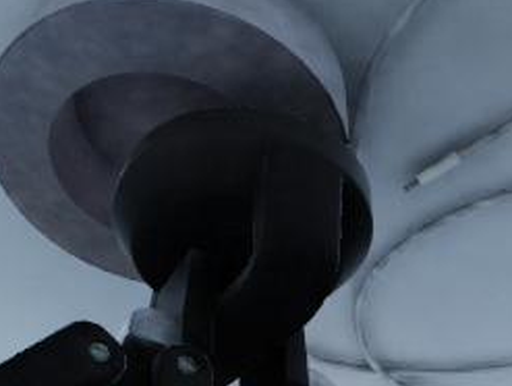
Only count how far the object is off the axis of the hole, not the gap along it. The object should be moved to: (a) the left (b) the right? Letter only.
a
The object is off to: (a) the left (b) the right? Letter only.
b
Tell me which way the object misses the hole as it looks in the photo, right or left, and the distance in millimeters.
Right, 29.4 millimeters
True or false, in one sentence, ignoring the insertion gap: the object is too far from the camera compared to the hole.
False, it is not too far from the camera.
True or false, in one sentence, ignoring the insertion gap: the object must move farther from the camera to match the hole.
True, it must move farther from the camera.
